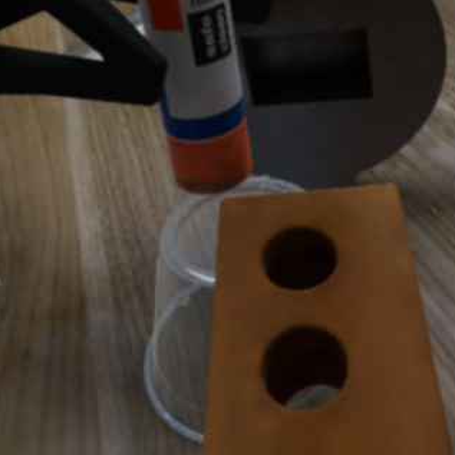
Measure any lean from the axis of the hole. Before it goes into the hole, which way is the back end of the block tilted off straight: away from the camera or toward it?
The back end is tilted 14° away from the camera.

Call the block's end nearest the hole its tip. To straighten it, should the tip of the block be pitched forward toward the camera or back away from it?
The tip should be pitched back away from the camera.

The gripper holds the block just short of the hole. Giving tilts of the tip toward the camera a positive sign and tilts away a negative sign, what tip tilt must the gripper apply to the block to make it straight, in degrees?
-14°
